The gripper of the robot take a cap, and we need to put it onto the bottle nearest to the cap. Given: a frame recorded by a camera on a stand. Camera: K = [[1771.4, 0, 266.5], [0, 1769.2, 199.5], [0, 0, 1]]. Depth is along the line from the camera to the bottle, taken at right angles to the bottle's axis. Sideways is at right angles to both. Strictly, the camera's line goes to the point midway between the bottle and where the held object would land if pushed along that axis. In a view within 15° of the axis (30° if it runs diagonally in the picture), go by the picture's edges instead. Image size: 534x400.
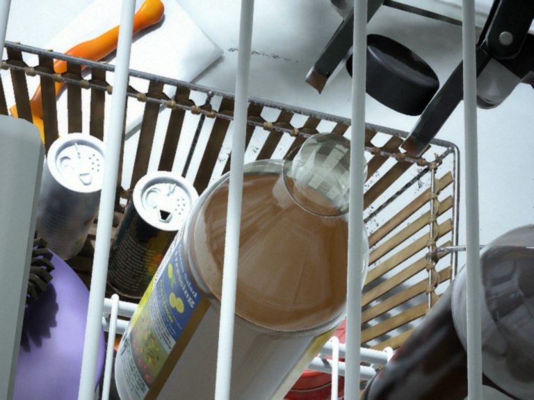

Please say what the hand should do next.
Swing the cap's back end 31 degrees toward the viewer, pivoting on its lower end. Move the cap 13.3 mm toward the viewer. Then guide it straight on.
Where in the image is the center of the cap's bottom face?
(384,87)
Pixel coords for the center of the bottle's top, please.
(334,161)
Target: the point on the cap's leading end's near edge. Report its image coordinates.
(376,101)
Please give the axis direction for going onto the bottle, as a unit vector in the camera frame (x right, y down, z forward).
[-0.29, 0.49, 0.82]
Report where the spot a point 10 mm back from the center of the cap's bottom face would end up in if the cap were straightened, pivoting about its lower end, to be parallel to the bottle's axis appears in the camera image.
(394,71)
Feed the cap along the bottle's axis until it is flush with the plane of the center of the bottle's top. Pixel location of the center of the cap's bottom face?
(352,136)
